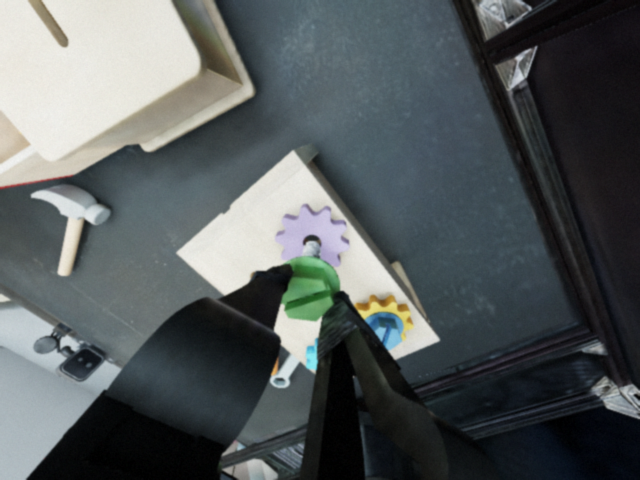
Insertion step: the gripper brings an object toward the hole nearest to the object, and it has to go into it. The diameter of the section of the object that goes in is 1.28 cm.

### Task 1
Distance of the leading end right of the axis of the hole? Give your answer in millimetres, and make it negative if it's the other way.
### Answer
0.5

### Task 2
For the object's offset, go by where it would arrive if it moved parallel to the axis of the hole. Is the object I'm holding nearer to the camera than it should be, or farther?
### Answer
It's farther than it should be.

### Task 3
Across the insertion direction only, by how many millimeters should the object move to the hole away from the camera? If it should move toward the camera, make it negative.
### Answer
-2.3 mm

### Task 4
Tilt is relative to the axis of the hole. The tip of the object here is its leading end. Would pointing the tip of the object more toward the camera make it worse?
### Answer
No
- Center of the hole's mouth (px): (312, 243)
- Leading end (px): (312, 247)
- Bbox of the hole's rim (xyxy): [303, 234, 321, 251]
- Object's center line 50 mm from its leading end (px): (305, 287)
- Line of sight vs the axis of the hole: 27 degrees
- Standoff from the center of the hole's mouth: 2.0 mm
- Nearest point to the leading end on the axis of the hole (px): (311, 244)
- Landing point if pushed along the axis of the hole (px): (312, 246)
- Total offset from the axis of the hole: 2.4 mm
